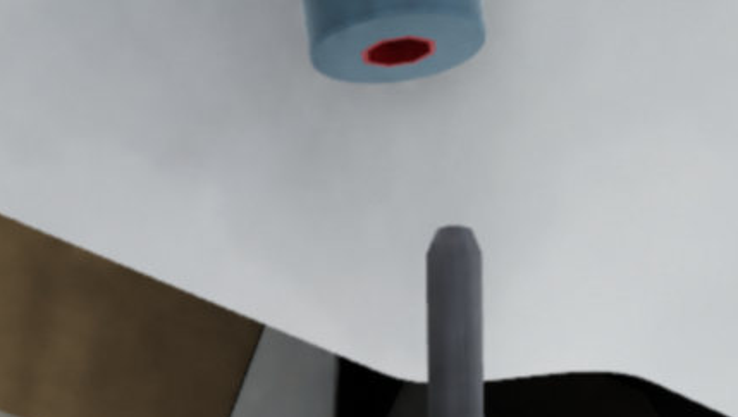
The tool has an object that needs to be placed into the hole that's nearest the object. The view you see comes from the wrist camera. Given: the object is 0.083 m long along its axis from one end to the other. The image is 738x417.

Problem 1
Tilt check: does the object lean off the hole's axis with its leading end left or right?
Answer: right
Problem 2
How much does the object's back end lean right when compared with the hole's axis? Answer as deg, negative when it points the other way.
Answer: -8
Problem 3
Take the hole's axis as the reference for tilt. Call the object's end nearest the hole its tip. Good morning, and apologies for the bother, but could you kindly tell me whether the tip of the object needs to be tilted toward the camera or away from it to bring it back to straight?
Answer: Toward
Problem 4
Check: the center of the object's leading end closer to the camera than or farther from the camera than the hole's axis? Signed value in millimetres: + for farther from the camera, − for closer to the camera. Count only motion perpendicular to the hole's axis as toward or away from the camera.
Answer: 0.1
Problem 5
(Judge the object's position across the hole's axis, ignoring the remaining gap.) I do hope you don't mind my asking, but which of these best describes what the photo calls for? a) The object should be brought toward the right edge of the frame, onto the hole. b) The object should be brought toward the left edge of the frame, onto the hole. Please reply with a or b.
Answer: b
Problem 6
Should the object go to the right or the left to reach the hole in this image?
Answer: The left
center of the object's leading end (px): [454, 228]
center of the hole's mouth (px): [398, 52]
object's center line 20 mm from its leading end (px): [455, 367]
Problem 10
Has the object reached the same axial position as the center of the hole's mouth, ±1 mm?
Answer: no
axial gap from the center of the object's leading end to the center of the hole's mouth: 25.4 mm
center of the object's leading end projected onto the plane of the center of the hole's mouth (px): [428, 47]
